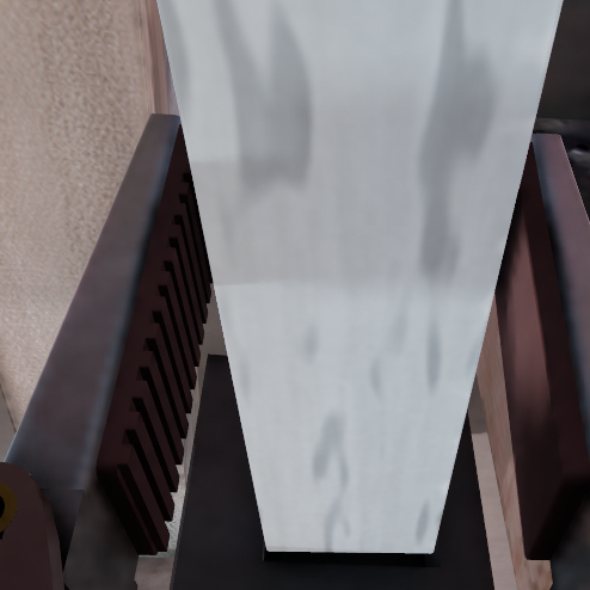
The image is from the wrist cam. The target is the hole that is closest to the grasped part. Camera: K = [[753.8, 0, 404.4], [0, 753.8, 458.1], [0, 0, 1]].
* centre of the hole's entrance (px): (352,527)
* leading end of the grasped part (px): (351,518)
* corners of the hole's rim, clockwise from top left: (267,488), (433,496), (440,567), (262,561)
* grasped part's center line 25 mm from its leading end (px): (352,469)
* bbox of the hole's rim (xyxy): [262, 488, 440, 567]
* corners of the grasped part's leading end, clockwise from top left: (272,484), (430,487), (433,554), (266,552)
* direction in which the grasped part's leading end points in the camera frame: [-0.07, 0.53, 0.84]
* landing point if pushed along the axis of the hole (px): (349,527)
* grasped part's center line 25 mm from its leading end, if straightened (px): (362,458)
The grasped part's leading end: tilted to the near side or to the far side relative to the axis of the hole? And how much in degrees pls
9° to the far side
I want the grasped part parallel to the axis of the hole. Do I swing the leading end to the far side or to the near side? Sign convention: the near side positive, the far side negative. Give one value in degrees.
9
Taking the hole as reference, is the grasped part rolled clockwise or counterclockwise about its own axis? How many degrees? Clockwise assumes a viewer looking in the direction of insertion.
1° clockwise
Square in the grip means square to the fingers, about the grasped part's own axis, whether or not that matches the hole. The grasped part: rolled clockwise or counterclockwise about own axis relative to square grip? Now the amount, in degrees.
0°
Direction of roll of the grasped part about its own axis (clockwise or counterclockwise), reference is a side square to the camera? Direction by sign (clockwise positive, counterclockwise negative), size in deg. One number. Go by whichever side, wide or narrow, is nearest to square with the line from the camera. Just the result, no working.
0
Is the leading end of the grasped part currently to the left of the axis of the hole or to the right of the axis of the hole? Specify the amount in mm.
0.7 mm left
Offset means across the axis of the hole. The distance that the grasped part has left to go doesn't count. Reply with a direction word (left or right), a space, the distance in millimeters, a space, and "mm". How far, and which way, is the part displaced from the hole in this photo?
left 0.7 mm
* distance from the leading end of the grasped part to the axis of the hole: 0.8 mm
